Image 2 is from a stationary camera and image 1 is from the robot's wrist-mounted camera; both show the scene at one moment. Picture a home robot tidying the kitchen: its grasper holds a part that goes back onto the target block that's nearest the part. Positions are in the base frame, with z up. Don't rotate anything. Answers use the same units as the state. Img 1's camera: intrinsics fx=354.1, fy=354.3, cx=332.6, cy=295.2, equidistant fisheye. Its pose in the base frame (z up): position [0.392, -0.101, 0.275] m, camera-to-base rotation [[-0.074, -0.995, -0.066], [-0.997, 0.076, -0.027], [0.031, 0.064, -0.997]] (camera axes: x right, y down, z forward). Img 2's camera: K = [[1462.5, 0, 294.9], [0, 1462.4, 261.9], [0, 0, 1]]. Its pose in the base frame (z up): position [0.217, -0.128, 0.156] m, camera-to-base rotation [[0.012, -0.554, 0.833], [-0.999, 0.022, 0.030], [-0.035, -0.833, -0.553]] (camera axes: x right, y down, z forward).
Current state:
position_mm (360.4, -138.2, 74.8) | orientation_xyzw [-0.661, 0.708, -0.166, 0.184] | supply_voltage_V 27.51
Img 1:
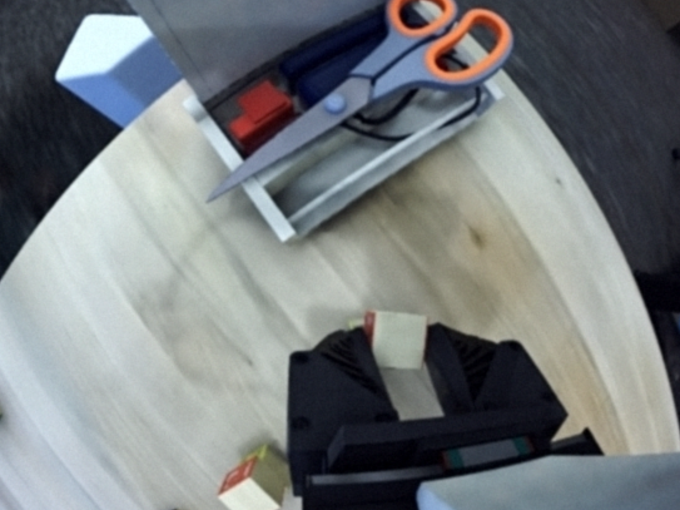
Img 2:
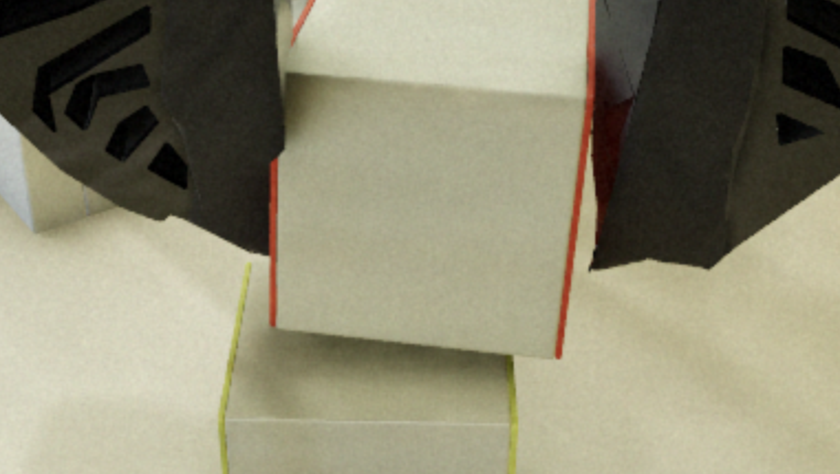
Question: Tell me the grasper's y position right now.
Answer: -138.2
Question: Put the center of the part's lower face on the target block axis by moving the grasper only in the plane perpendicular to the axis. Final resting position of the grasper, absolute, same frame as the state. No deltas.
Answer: (353.2, -131.7, 74.8)
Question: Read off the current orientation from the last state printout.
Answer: [-0.661, 0.708, -0.166, 0.184]
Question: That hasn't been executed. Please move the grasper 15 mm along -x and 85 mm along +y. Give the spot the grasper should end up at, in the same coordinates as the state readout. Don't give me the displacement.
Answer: (345.4, -53.2, 74.8)
